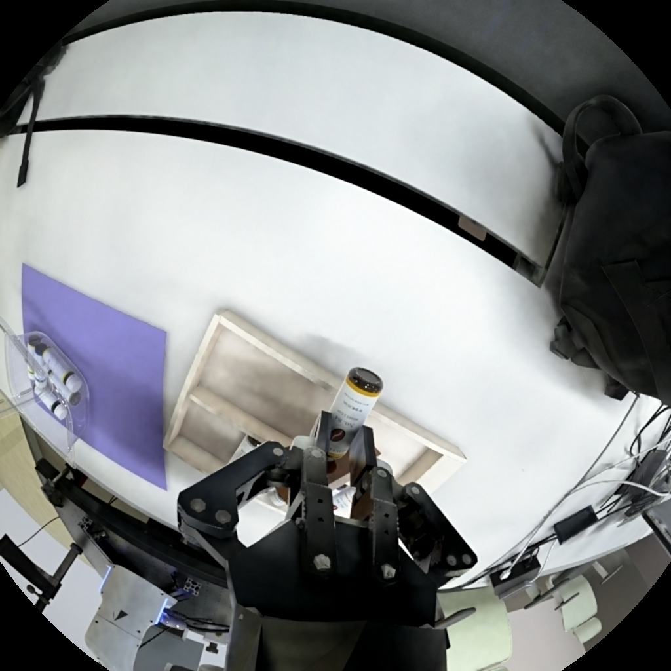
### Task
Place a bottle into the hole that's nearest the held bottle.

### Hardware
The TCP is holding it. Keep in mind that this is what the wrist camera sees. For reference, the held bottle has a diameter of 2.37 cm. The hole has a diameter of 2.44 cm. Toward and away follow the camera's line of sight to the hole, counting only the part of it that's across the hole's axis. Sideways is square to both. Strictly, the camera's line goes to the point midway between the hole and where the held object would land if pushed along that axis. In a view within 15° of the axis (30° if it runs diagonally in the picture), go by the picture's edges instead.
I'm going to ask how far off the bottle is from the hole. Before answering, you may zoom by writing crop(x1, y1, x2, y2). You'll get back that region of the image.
crop(290, 320, 460, 490)
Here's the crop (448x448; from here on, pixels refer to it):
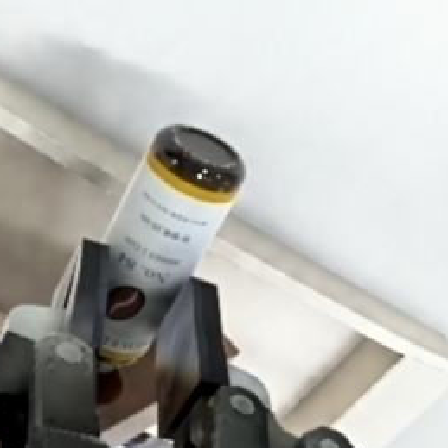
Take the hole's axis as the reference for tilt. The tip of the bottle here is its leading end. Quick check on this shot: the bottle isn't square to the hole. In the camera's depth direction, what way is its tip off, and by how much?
Away from the camera, 6°
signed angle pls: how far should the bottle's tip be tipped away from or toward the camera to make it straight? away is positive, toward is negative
-6°
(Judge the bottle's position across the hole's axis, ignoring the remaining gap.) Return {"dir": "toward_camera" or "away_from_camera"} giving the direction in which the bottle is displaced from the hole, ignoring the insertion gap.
{"dir": "toward_camera"}
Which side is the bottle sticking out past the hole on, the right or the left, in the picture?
left
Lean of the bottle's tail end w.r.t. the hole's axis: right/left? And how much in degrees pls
Left, 10°
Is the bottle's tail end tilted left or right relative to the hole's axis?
Left
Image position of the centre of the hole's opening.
[86, 369]
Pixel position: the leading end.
[94, 350]
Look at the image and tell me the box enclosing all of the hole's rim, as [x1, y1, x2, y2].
[49, 336, 122, 404]
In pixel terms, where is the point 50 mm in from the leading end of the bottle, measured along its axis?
[171, 211]
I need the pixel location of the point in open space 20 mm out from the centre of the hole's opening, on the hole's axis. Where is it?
[127, 326]
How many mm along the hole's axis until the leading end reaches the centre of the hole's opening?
8 mm
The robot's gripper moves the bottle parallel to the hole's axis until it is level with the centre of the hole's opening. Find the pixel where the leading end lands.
[78, 368]
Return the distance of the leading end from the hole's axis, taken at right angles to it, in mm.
3 mm
